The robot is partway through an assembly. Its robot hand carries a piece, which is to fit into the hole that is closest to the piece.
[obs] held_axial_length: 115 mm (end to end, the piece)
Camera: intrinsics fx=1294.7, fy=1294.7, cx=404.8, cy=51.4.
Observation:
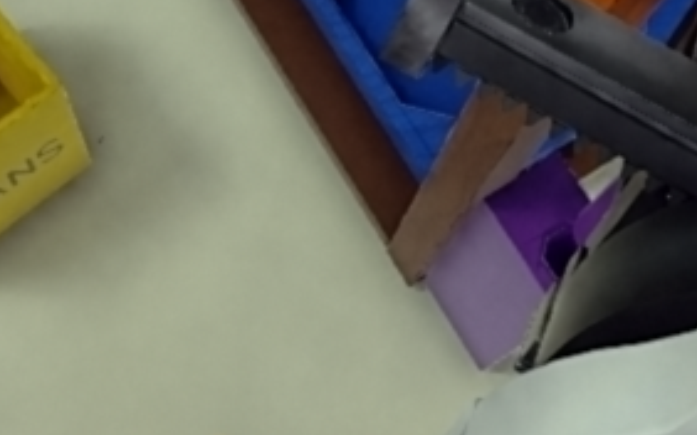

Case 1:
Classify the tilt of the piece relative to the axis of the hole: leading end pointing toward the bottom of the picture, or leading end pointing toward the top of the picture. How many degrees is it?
Unclear from this view: probably between 22° up and 20° down. A closer look or another angle would help.
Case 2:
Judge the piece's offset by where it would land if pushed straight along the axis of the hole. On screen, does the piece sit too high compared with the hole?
Yes
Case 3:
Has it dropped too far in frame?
No
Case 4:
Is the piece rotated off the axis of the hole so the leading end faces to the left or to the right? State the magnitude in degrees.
Hard to tell from this view: somewhere between 40° left and 2° right. A closer look or another angle would help.
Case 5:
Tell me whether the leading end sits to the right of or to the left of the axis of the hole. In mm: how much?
2.4 mm right
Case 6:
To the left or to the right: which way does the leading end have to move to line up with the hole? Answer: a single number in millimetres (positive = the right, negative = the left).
-2.4
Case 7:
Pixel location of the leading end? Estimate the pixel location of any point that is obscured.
(590, 237)
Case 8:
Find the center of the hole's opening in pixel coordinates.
(573, 253)
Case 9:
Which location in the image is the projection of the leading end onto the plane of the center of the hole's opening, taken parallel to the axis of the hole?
(584, 242)
